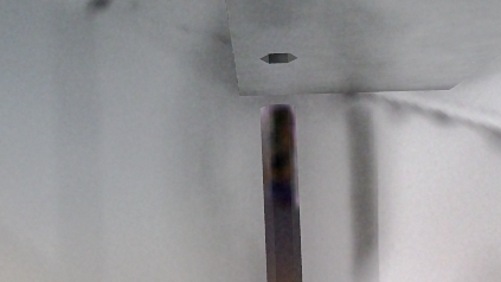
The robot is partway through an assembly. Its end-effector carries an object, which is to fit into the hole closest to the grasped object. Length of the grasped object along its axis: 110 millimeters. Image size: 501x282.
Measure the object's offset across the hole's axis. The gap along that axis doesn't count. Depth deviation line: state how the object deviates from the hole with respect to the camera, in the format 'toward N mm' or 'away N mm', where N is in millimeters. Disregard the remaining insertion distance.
toward 3.2 mm

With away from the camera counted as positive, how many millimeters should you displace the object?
3.2 mm

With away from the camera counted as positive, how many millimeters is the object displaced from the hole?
-3.2 mm
